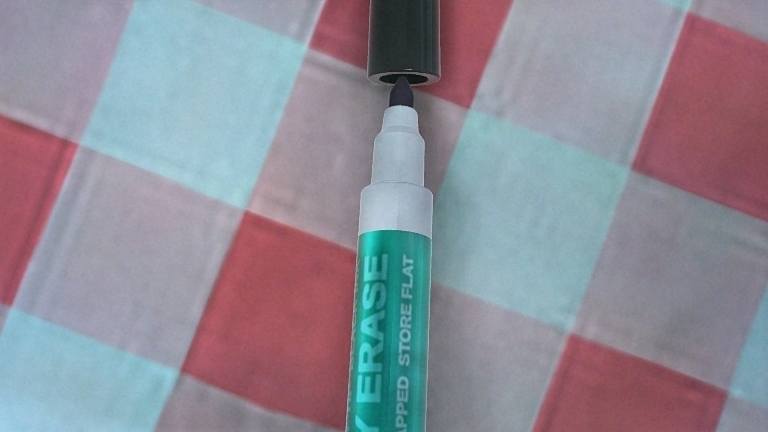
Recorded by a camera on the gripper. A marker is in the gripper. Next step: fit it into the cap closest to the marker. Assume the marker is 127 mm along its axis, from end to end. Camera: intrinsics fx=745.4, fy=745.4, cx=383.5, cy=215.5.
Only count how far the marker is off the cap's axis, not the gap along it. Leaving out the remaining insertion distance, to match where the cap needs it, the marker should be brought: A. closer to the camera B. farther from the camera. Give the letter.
B
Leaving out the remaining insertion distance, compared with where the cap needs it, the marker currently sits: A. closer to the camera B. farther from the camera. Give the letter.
A
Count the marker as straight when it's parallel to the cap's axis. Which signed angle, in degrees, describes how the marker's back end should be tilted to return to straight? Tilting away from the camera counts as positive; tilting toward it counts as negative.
+16°
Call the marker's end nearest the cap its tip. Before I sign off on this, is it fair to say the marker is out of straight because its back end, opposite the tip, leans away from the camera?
No
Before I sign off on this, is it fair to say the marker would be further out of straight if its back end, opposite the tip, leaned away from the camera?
No
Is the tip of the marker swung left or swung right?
It's swung right.
